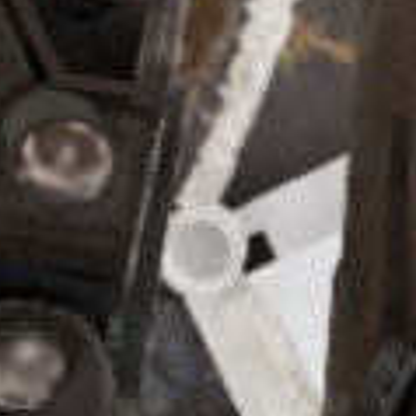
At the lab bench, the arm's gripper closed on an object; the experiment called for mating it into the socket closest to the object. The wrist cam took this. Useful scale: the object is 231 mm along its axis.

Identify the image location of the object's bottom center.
(193, 173)
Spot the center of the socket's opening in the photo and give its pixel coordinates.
(203, 244)
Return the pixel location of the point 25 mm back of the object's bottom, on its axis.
(198, 154)
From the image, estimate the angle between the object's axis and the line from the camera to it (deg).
9.1
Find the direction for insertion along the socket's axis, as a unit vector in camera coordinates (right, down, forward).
[-0.01, 0.16, 0.99]
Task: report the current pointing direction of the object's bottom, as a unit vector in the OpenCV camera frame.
[-0.02, 0.19, 0.98]
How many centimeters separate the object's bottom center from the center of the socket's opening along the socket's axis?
Can't tell exactly when looking along the axis: about 0.90 to 4.40 cm. A look from the side would settle it.
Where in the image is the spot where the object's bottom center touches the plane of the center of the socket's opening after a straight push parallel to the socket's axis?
(190, 186)
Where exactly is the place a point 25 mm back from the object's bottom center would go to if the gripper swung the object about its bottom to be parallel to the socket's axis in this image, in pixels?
(198, 158)
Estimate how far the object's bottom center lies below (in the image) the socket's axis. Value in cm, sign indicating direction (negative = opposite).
-1.37
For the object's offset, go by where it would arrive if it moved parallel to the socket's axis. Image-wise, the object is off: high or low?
High
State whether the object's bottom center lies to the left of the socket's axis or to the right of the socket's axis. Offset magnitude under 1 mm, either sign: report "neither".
left
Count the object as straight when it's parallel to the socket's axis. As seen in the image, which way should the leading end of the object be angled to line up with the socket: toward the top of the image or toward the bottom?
top
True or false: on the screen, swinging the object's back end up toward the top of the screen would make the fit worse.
True
